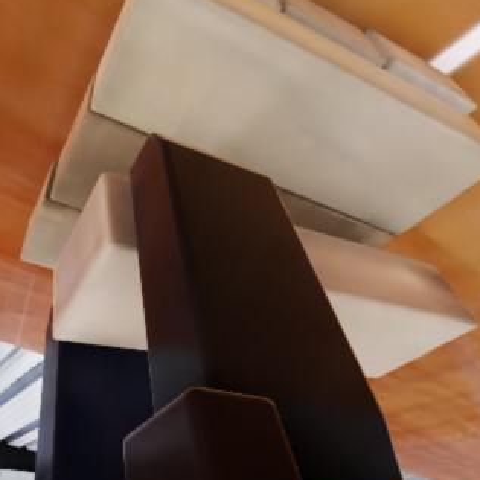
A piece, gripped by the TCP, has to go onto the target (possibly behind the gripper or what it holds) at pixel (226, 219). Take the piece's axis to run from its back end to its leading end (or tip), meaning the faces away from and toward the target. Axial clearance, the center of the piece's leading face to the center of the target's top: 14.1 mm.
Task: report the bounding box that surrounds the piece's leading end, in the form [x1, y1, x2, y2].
[53, 168, 434, 321]
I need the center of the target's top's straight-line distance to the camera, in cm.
9.4 cm
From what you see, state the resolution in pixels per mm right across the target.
4.6
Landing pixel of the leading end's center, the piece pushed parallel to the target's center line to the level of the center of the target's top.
x=245, y=214
